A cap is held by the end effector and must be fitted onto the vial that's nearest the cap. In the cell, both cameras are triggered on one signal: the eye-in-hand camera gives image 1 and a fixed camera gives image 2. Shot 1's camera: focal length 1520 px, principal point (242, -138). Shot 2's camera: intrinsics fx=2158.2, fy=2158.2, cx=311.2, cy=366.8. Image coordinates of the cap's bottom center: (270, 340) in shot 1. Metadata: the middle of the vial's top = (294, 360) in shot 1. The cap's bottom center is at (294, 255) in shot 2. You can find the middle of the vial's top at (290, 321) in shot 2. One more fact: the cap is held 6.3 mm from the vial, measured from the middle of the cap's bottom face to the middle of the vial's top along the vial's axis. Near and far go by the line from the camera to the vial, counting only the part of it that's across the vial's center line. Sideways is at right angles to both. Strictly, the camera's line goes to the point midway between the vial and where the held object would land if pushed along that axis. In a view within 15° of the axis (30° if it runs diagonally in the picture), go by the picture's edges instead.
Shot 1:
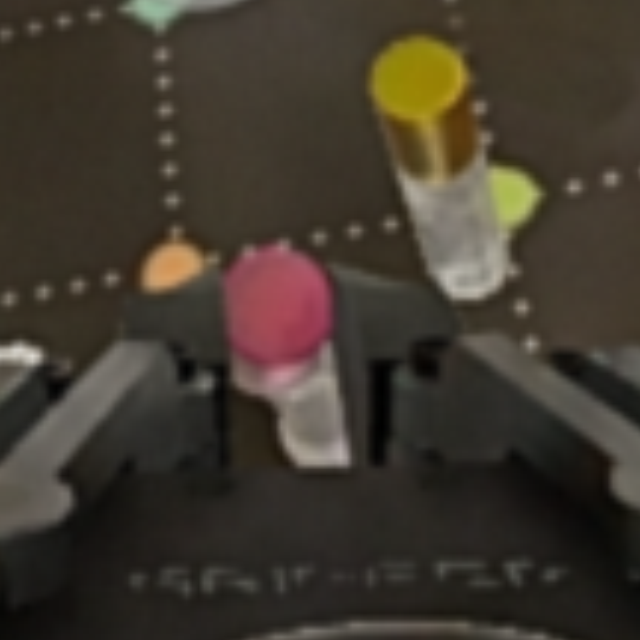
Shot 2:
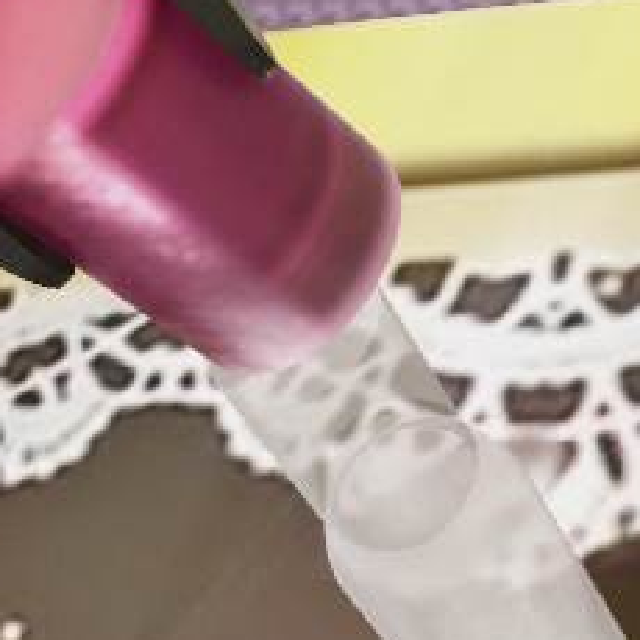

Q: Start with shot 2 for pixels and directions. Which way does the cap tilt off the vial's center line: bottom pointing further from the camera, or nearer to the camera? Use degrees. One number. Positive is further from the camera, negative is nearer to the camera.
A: -11
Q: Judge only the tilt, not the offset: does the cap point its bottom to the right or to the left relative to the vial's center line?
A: Right
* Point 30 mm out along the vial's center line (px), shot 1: (252, 279)
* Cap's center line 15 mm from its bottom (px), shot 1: (274, 317)
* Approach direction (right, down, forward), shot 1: [0.23, 0.63, 0.75]
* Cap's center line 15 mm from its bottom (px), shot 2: (131, 129)
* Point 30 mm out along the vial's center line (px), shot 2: (87, 32)
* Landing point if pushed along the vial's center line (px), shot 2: (329, 308)
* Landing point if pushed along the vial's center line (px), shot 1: (278, 355)
